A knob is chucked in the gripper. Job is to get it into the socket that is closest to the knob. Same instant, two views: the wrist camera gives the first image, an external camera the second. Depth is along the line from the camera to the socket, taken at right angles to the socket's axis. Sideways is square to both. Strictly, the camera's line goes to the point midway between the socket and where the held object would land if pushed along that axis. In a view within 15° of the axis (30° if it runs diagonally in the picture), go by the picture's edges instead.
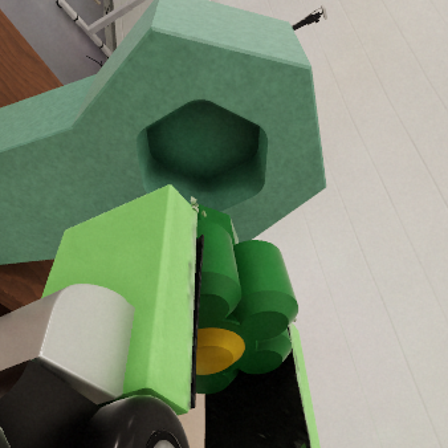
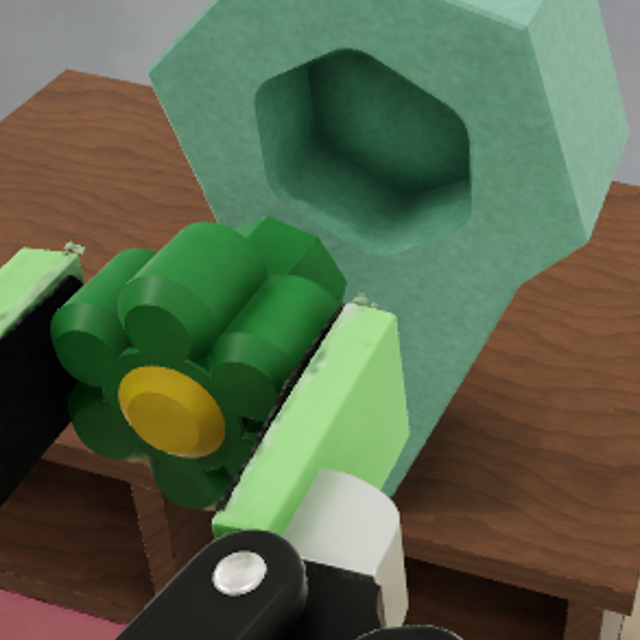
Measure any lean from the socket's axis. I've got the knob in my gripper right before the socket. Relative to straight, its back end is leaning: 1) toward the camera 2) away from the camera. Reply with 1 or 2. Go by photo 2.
1
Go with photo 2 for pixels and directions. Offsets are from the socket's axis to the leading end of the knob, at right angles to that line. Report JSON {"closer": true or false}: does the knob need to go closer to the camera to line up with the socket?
{"closer": true}
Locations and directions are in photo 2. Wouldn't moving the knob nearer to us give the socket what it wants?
Yes
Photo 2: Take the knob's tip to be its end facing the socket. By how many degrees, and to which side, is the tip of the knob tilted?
3° to the right
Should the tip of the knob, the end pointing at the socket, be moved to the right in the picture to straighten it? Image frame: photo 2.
No
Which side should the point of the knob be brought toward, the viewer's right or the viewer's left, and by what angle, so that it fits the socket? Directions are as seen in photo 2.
The viewer's left, 3°
